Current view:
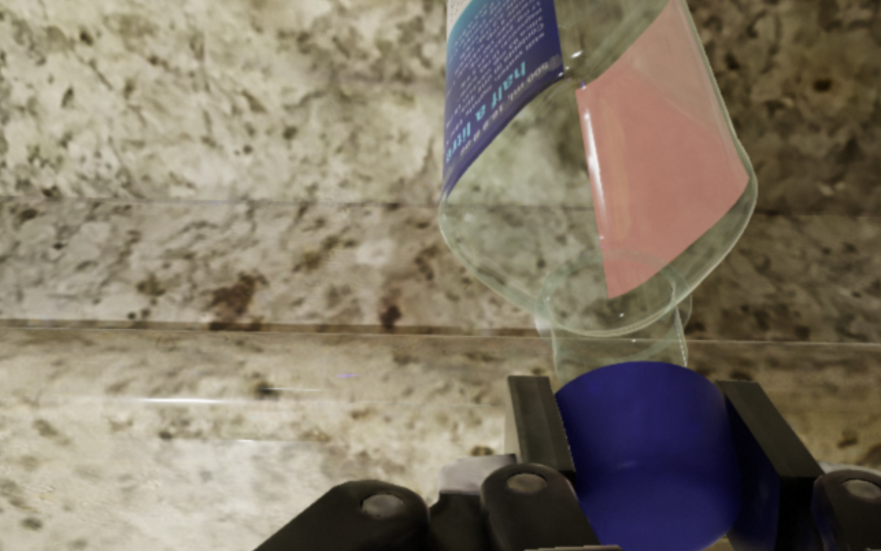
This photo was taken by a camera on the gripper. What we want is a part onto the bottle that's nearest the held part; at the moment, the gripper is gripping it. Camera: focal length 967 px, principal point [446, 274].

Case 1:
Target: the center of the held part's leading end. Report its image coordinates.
[632, 421]
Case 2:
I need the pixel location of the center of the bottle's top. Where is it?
[620, 362]
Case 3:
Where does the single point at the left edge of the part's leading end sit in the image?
[541, 433]
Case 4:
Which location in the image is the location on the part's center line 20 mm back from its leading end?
[648, 523]
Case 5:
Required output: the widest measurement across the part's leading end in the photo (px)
186 px
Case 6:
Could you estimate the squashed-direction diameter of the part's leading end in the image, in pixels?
114 px
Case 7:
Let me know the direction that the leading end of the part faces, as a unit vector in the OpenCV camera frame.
[0.01, -0.68, 0.73]
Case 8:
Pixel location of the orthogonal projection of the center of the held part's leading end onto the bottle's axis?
[635, 450]
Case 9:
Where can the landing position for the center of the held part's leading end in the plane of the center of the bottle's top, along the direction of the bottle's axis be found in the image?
[617, 333]
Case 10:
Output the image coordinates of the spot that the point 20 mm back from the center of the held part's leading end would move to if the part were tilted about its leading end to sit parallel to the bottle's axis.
[649, 521]
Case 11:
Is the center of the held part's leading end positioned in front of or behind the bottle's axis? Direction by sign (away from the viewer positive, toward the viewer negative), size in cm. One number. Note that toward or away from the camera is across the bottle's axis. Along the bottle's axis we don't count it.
-0.80
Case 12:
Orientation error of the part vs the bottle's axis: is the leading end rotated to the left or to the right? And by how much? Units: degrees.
0°
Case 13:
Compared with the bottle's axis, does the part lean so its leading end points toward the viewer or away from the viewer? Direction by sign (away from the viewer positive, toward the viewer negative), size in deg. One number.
-1
